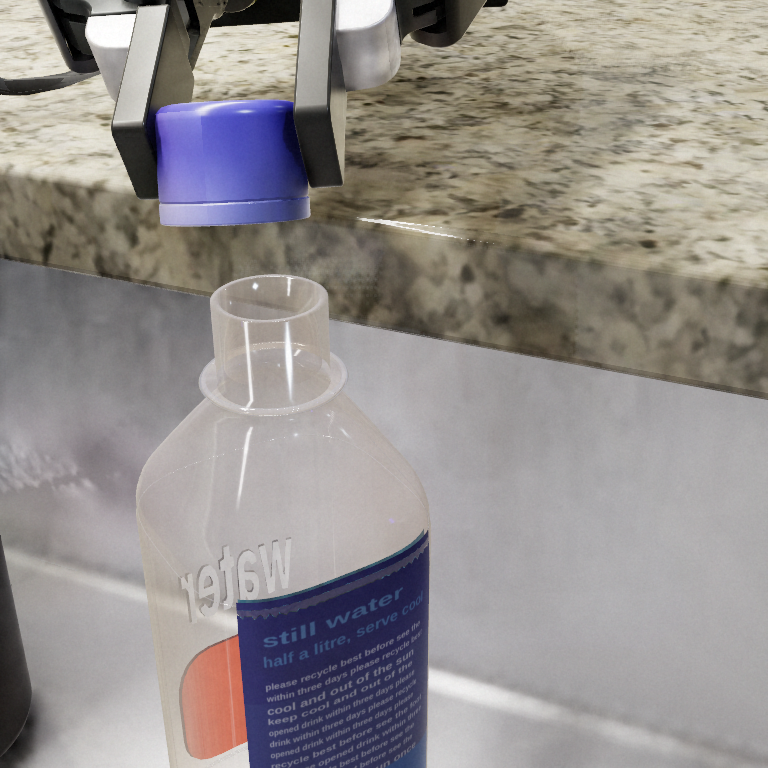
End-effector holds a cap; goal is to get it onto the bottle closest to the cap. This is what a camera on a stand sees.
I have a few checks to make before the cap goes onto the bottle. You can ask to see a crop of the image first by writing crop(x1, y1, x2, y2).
crop(100, 10, 440, 350)
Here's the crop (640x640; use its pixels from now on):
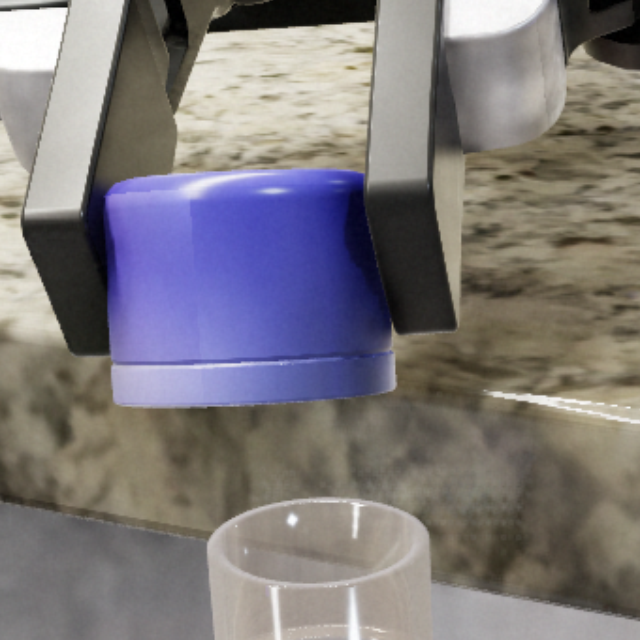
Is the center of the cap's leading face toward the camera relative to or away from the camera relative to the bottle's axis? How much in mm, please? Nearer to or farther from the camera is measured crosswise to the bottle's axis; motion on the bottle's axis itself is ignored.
Toward, 0.7 mm
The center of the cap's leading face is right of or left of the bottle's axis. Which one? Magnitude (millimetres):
Left, 5.9 mm
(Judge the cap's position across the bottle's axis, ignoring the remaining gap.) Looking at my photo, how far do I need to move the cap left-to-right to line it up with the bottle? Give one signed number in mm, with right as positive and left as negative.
+5.9 mm
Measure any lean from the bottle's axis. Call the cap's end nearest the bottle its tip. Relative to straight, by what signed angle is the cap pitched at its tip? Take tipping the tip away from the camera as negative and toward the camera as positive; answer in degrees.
+17°
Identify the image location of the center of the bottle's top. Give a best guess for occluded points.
[319, 542]
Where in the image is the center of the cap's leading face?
[256, 396]
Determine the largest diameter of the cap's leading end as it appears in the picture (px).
282 px
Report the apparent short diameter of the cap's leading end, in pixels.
16 px
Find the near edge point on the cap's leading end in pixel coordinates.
[254, 405]
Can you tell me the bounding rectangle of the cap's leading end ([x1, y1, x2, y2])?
[114, 386, 396, 407]
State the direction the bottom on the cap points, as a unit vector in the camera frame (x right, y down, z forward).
[0.04, 0.98, 0.20]
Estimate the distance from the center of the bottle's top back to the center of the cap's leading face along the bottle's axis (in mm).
18.1 mm
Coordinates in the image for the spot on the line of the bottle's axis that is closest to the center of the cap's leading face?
[310, 391]
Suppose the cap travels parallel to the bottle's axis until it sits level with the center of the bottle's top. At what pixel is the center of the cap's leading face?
[267, 547]
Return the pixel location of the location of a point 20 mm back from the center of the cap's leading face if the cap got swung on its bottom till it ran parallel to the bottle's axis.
[243, 216]
